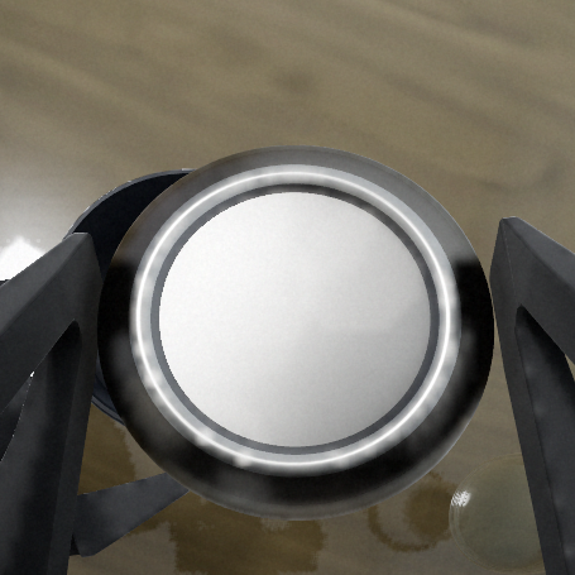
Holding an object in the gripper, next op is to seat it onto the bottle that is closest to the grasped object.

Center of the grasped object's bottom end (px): (295, 330)
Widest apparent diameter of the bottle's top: 292 px
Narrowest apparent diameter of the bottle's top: 270 px
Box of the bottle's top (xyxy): [47, 168, 336, 440]
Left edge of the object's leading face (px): (104, 318)
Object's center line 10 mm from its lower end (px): (294, 317)
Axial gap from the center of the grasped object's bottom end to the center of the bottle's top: 24.8 mm
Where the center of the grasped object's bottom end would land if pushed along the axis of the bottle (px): (285, 357)

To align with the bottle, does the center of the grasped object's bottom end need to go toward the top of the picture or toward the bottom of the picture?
Up

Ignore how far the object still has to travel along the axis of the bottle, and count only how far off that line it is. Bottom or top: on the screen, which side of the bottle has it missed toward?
bottom

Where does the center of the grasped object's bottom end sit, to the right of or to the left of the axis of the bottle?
Right

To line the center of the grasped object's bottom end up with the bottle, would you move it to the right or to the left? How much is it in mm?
Left, 19.5 mm

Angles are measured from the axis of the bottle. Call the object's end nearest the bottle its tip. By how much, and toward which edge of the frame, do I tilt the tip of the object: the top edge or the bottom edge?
2° toward the bottom edge

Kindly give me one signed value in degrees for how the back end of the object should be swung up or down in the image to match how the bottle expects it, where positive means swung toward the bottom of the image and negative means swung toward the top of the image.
-2°

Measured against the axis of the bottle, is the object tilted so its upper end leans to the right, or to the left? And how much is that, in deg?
Left, 5 deg
